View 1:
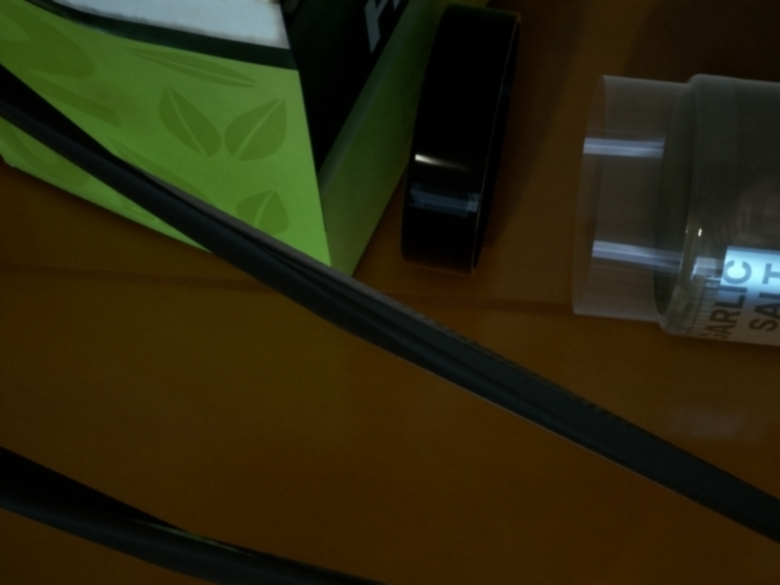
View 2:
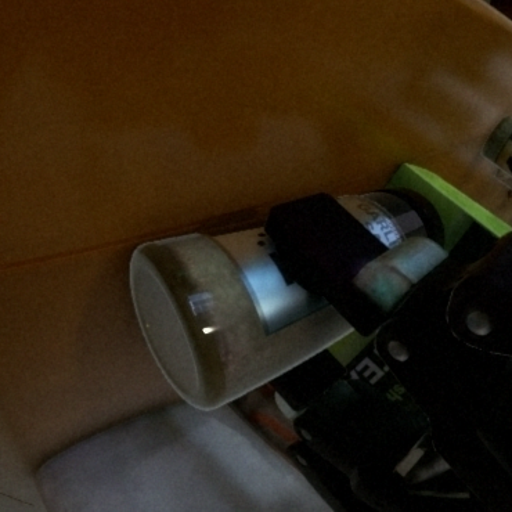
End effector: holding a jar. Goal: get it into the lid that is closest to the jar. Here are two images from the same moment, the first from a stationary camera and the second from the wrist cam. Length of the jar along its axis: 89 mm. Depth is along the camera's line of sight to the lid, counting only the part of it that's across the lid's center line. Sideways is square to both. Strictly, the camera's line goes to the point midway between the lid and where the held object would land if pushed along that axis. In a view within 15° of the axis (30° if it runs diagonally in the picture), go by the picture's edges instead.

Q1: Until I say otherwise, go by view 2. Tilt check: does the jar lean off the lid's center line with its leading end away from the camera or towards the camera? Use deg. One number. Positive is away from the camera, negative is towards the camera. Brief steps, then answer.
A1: If it were straight, the jar would be seen about 33° from end-on
It's seen about 39° from end-on
Its back end leans 39 - 33 = 6° away from the camera, so its leading end points towards the camera
Final answer: -6

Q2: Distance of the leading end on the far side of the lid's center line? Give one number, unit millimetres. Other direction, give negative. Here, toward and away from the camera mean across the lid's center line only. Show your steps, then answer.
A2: View 2: leading end at (383, 242), lid at (386, 240)
View 1: leading end at (588, 195), lid at (496, 146)
Let g be the gap along the axis, d the offset away from view 2's camera, and s the offset downward in view 2
s ≈ 0.1 mm
In view 2 it looks 1.3 mm out along the axis: 0.54 g + 0.84 d = 1.3
In view 1 it looks 16.2 mm out along the axis: 1.0 g + 0.04 d - 0.03 s = 16.2
Solving: g = 16.6 mm, d = -9.1 mm
Final answer: -9.1

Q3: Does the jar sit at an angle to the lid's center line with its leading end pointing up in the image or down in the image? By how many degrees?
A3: Up, 1°
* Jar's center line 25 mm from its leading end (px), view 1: (739, 210)
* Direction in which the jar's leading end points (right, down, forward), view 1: [-0.99, -0.10, 0.02]
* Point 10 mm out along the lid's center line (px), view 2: (374, 246)
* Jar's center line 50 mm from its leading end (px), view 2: (283, 287)
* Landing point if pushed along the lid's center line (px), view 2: (403, 232)
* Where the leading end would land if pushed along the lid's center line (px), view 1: (488, 177)
